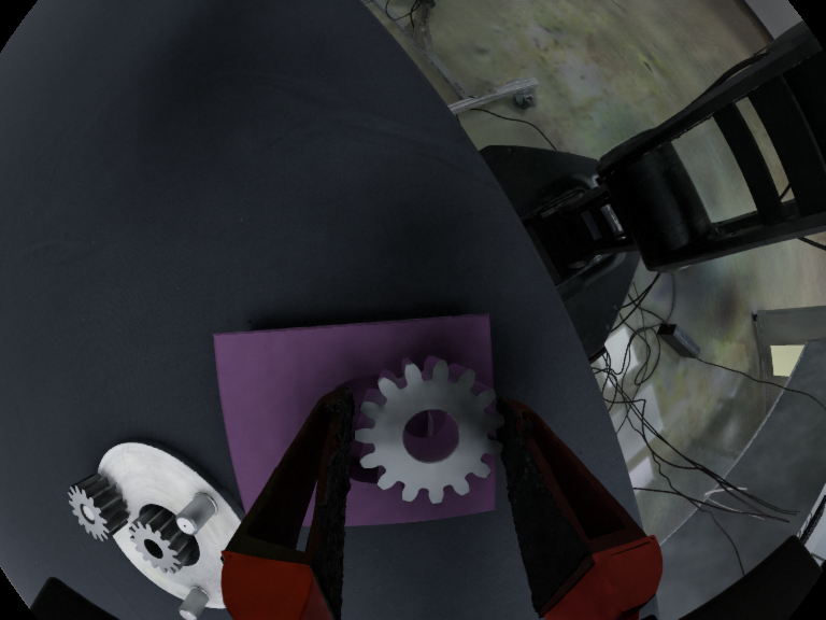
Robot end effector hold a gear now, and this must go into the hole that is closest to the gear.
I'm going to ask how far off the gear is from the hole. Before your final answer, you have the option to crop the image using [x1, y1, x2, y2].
[230, 210, 610, 590]
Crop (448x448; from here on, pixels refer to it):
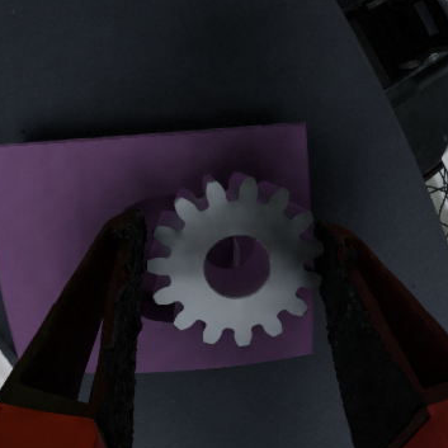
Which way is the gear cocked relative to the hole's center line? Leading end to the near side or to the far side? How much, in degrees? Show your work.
Leading end at [227, 243]
20 mm back along its center line: [235, 262]
If it were straight, that would be at [236, 266]
The difference has a component of 4.8 px to the near side
At about 3.8 px/mm, that's 4.8 / 3.8 = 1.3 mm
Its tail end leans asin(1.3 / 20) = 4° that way, so its leading end points to the far side
Final answer: 4° to the far side
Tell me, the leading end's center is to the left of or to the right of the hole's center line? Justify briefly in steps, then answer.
Leading end at [227, 243], hole at [170, 262]
Gap along the axis ≈ 16.4 mm
Pushed straight in, it lands at [222, 229]
Its miss has a component of 55.4 px right
Scale that way ≈ 3.02 px/mm
Offset = 55.4 / 3.02 = 18.3 mm
Final answer: right
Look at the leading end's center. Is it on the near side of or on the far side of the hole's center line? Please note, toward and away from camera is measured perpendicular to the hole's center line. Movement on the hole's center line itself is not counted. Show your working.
Leading end at [227, 243], hole at [170, 262]
Gap along the axis ≈ 16.4 mm
Pushed straight in, it lands at [222, 229]
Its miss has a component of 27.2 px to the near side
Scale that way ≈ 2.84 px/mm
Offset = 27.2 / 2.84 = 9.6 mm
Final answer: near side
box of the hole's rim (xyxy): [101, 194, 239, 322]
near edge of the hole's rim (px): [162, 194]
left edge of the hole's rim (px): [101, 266]
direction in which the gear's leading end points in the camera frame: [-0.07, 0.09, 0.99]
